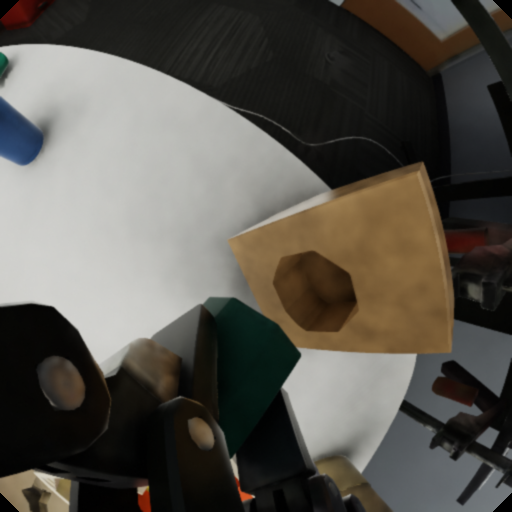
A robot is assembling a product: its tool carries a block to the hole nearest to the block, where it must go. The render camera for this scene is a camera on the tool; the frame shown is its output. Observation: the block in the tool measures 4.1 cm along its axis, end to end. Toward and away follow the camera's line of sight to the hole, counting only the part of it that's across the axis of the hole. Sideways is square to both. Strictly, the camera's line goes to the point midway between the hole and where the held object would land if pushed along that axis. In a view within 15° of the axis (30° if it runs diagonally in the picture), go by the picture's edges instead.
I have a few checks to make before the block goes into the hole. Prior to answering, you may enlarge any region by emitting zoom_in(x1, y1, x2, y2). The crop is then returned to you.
zoom_in(120, 200, 350, 430)
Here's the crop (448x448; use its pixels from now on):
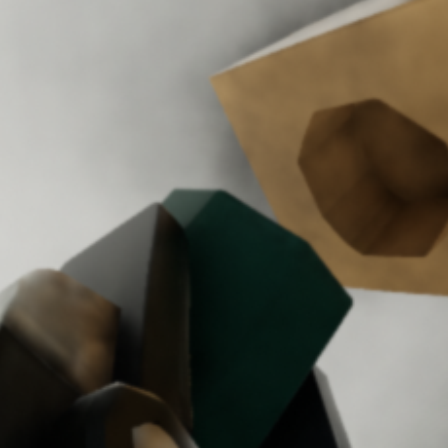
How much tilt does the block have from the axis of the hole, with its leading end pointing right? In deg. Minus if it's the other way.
-10
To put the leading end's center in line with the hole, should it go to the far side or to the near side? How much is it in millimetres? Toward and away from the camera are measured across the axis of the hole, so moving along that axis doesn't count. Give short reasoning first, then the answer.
Leading end at (263, 258), hole at (375, 189)
Gap along the axis ≈ 28.9 mm
Pushed straight in, it lands at (346, 179)
Its miss has a component of 13.5 px to the far side
Scale that way ≈ 3.15 px/mm
Offset = 13.5 / 3.15 = 4.3 mm
So: near side, 4.3 mm
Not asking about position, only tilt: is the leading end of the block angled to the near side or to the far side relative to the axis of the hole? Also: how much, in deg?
near side, 11°
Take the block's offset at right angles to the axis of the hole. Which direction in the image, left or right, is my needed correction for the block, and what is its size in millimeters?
Right, 6.3 mm
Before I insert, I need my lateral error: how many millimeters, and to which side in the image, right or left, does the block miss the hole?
6.3 mm, left
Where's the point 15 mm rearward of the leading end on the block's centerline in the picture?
(215, 321)
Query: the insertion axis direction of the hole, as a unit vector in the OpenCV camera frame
[0.64, -0.41, 0.65]
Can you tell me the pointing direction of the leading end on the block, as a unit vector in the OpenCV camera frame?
[0.56, -0.62, 0.55]
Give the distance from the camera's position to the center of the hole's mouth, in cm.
10.3 cm
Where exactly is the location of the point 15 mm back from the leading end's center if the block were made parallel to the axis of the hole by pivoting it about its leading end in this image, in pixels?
(207, 308)
